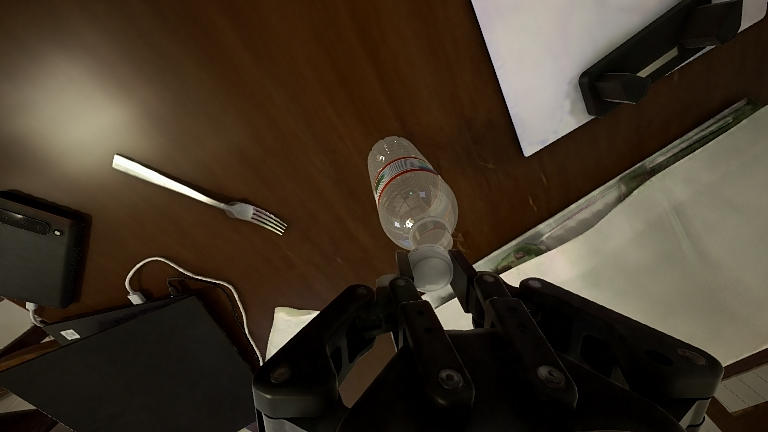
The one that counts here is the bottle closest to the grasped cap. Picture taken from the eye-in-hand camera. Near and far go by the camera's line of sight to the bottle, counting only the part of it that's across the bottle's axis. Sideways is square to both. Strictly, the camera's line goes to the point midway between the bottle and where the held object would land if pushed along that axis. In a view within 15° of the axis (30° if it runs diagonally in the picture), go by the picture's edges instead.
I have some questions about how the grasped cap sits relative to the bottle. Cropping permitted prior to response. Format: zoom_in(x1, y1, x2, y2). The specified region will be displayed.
zoom_in(370, 210, 470, 310)
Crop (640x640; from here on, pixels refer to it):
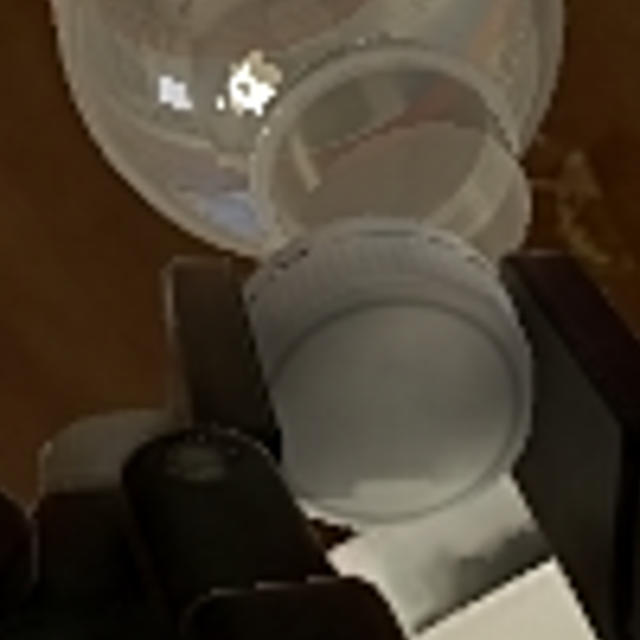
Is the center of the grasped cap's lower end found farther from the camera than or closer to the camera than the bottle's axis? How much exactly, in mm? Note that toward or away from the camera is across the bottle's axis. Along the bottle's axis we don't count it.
3 mm farther
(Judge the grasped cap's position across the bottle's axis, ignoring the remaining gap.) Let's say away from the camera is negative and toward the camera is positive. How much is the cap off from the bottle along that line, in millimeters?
-3 mm
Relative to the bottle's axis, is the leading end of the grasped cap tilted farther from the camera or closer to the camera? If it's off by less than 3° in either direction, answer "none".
Farther
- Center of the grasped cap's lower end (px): [368, 345]
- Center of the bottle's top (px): [414, 225]
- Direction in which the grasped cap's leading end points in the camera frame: [-0.03, -0.36, 0.93]
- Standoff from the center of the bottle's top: 10 mm
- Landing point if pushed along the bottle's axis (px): [341, 282]
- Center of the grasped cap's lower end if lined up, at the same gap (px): [445, 286]
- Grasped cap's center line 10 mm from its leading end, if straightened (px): [396, 413]
